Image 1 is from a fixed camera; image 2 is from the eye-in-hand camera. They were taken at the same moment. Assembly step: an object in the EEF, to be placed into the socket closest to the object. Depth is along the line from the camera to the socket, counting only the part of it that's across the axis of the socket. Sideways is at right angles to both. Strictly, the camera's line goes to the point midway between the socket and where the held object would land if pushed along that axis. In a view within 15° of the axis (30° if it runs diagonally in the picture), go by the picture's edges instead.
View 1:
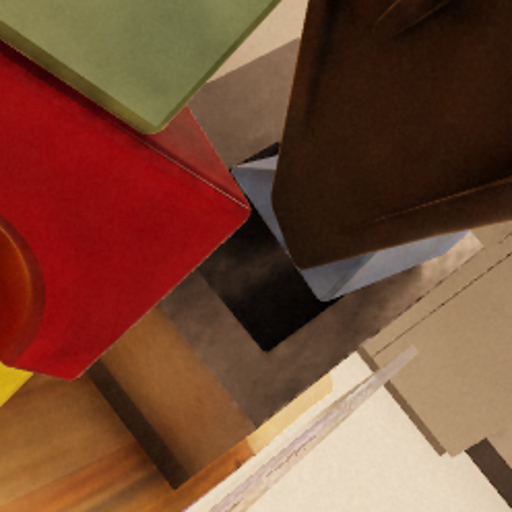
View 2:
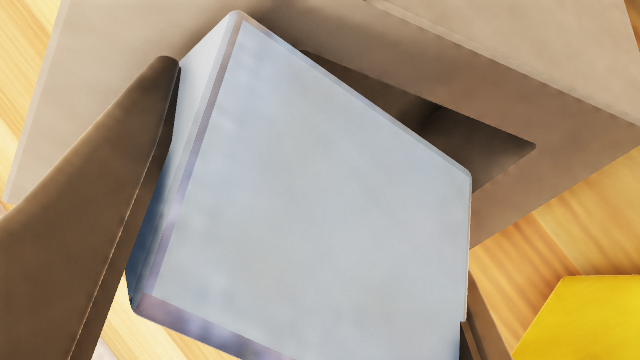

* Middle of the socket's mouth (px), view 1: (273, 240)
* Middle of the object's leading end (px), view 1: (337, 216)
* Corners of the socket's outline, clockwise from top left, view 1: (151, 213), (280, 139), (386, 264), (265, 354)
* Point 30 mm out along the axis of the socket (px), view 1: (359, 124)
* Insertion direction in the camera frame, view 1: [-0.24, 0.34, 0.91]
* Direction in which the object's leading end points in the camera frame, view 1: [-0.30, 0.45, 0.84]
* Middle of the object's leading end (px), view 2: (282, 148)
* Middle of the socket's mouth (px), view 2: (355, 169)
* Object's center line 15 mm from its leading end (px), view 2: (249, 272)
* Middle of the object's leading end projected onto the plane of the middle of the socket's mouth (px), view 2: (283, 125)
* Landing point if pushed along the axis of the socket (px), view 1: (328, 225)

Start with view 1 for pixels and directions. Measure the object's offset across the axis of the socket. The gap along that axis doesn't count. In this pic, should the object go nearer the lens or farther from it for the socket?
Nearer

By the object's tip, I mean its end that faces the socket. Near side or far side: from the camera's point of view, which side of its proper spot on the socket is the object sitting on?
Far side

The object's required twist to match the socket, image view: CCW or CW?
CCW

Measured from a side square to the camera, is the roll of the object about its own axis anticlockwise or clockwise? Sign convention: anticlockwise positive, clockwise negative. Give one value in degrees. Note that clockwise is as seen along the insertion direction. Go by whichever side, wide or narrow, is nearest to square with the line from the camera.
-24

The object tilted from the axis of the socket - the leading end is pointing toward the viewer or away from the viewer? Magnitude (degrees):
8 degrees toward
